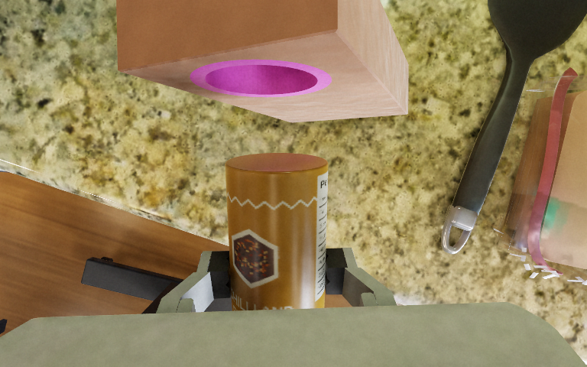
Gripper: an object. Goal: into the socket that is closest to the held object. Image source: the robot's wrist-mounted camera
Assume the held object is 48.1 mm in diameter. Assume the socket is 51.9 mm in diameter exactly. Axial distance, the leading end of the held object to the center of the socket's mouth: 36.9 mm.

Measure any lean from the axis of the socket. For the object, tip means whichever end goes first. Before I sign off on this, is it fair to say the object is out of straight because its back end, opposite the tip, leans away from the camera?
Yes
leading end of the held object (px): (276, 160)
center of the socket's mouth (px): (262, 82)
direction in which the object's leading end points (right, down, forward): [0.00, -0.97, -0.25]
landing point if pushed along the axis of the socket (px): (276, 81)
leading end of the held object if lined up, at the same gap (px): (262, 161)
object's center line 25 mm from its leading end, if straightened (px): (277, 213)
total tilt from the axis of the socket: 13°
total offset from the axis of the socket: 6.8 mm
